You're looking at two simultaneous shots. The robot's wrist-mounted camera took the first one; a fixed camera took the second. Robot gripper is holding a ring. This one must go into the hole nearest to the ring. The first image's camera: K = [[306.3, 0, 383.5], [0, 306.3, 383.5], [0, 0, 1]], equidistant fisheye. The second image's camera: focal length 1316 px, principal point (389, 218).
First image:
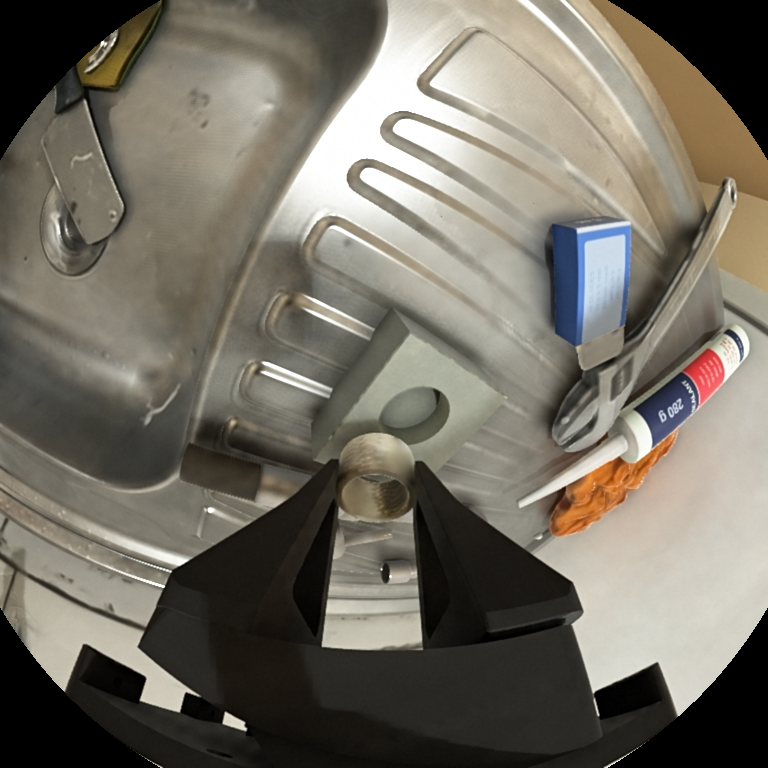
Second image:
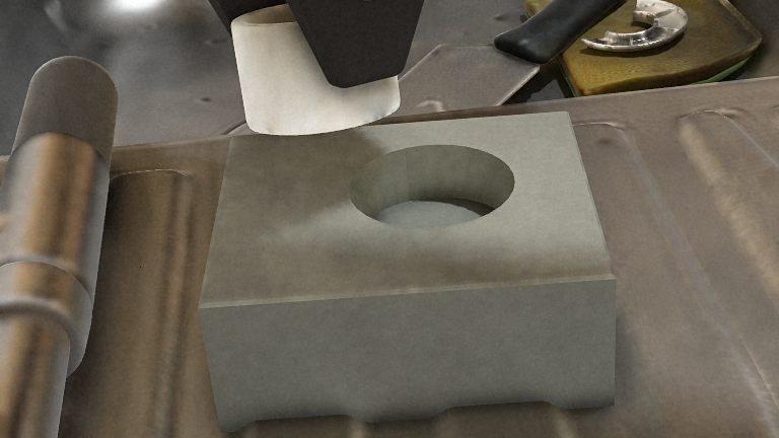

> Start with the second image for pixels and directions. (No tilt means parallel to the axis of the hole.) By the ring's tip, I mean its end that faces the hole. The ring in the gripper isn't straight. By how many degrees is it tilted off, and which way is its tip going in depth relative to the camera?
14°, tip toward the camera

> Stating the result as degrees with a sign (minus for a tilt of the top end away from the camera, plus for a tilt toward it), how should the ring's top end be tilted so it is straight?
+14°

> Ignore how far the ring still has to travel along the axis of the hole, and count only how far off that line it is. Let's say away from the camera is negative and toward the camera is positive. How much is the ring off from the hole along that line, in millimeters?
-10 mm

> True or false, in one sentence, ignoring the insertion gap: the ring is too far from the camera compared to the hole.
True, it is too far from the camera.

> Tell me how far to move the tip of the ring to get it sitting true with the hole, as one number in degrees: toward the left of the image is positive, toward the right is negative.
2°

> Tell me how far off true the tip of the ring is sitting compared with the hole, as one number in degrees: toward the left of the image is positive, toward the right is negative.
-2°

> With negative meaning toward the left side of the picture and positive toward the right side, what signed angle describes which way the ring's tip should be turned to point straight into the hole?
-2°

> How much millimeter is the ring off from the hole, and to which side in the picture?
19 mm to the left
